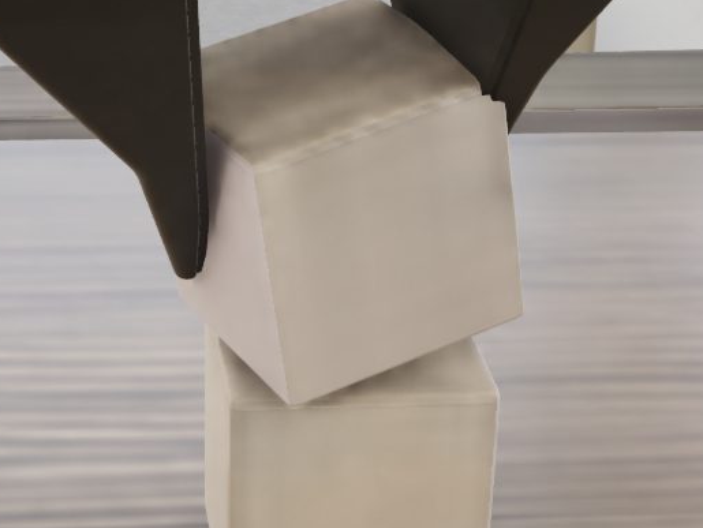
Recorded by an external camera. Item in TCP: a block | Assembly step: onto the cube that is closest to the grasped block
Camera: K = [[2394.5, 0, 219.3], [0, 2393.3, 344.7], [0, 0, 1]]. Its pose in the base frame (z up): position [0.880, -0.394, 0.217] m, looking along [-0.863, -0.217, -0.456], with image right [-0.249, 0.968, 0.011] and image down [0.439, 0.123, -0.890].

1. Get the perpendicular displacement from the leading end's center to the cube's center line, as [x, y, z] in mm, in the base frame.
[-0.5, -0.1, 0.0]
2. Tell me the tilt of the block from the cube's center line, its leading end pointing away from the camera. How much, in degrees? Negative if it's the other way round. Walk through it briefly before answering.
If it were straight, the block would be seen about 64° from end-on
It's seen about 59° from end-on
Its tail end leans 64 - 59 = 5° nearer to the camera, so its leading end points further from the camera
So: 5
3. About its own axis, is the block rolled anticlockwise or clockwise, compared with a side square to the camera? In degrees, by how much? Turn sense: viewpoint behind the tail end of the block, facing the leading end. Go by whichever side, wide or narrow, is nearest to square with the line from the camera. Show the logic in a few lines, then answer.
Across its leading end, its midline runs from (230, 350) to (462, 263)
Square to the camera, that would run from (217, 323) to (479, 287)
So it's rolled about 24° anticlockwise
So: Anticlockwise, 24°
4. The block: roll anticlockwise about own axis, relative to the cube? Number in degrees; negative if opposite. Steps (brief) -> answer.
Across its leading end, its midline runs from (230, 350) to (462, 263)
Matched to the cube, that would run from (218, 328) to (478, 282)
So it's rolled about 20° anticlockwise
So: 20
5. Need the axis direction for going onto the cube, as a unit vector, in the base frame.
[0.00, 0.00, -1.00]
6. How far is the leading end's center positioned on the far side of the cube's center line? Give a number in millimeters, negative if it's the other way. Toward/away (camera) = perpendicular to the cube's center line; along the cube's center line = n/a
-0.5
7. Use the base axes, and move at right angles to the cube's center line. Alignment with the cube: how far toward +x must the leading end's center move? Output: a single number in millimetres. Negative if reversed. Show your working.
Move to the right ≈ 0.0 mm, along [-0.19, 0.98, 0.00]
Move further from the camera ≈ 0.5 mm, along [-0.98, -0.19, 0.00]
x: 0.0 × -0.19 + 0.5 × -0.98 = -0.5 mm
So: -0.5
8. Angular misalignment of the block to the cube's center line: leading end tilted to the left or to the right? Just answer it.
Right
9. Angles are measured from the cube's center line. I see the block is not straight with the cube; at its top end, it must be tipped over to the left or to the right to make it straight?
It must be tipped to the right.
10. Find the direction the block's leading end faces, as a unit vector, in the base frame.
[-0.11, 0.13, -0.98]
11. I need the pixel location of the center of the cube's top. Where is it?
(347, 334)
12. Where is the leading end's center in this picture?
(348, 305)
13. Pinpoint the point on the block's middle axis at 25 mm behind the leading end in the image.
(320, 103)
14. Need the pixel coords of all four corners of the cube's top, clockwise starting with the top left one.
(204, 281), (453, 274), (503, 392), (228, 402)
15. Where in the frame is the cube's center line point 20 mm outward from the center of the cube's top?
(353, 169)
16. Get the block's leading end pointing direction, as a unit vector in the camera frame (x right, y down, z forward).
[0.14, 0.84, 0.52]
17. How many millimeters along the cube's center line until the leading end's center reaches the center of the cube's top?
3.9 mm
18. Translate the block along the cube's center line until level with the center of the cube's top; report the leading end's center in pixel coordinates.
(347, 337)
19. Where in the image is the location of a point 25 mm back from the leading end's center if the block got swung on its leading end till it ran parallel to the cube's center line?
(356, 93)
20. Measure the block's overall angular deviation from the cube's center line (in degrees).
10°
